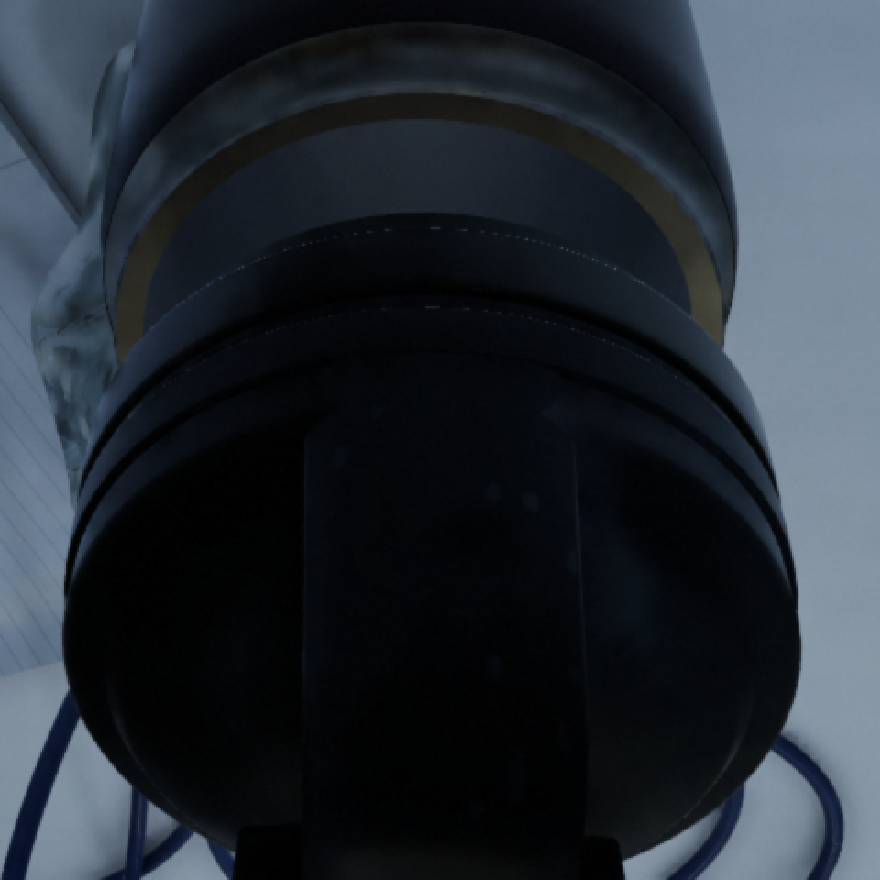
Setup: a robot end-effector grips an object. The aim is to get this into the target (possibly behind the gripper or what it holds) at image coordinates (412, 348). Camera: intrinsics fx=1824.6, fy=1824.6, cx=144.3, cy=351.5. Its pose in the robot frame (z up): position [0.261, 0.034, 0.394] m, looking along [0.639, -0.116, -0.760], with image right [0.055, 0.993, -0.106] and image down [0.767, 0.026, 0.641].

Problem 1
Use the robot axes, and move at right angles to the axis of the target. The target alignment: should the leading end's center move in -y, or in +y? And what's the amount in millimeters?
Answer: -y, 0.5 mm
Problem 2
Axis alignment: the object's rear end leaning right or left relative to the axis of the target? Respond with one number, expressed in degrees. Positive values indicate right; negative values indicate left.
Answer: 0
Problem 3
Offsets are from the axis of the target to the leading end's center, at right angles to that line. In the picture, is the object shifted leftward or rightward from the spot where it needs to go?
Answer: It's shifted rightward.
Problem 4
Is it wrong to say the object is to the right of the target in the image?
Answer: No
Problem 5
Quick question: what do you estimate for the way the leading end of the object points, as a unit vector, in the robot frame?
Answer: [0.00, 0.00, -1.00]
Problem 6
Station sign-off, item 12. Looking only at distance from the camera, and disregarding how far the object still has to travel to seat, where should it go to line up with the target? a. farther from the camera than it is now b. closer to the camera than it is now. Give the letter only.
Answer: a
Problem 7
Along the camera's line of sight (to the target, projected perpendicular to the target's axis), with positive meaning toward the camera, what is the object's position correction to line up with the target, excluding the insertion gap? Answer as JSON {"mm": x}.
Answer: {"mm": -2.9}
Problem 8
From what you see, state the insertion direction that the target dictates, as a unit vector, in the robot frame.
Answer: [0.00, 0.00, -1.00]
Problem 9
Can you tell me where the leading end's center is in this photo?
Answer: (418, 451)
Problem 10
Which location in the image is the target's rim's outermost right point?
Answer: (694, 345)
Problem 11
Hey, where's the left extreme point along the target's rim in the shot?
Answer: (141, 351)
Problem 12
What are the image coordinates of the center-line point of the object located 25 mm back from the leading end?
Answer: (420, 608)
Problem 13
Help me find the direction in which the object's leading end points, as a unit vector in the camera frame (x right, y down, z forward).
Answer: [0.11, -0.64, 0.76]
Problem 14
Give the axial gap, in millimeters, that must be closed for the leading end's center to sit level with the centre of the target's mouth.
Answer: 22.5 mm
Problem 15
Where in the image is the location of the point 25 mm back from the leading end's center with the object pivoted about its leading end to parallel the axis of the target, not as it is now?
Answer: (420, 609)
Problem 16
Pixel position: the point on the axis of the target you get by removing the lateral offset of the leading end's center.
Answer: (413, 469)
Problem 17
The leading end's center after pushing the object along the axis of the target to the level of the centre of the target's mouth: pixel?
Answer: (416, 331)
